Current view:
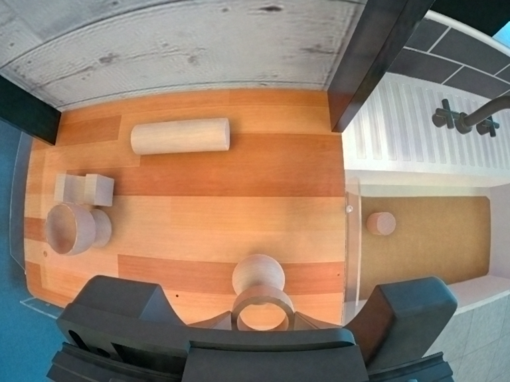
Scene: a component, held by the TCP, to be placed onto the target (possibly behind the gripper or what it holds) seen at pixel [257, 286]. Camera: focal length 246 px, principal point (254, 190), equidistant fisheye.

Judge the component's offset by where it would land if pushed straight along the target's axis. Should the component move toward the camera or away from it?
toward
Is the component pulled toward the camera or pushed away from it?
pushed
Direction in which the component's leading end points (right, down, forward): [0.03, -0.05, 1.00]
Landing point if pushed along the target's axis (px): (262, 307)
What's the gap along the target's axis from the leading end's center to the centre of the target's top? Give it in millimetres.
Unclear from this far: roughly 4 to 23 mm. A closer look would settle it.
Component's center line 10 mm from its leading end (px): (262, 319)
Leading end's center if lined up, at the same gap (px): (257, 289)
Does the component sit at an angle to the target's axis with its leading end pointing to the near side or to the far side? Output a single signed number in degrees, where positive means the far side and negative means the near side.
-9.6
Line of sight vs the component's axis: 30.8°
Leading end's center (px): (262, 311)
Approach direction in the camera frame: [0.03, 0.12, 0.99]
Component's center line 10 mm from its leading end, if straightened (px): (262, 317)
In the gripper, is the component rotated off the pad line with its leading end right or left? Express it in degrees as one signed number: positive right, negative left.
0.2
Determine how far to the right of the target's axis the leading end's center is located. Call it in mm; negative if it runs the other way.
4.0
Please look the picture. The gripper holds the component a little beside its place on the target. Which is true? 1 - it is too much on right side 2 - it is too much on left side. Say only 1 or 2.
1
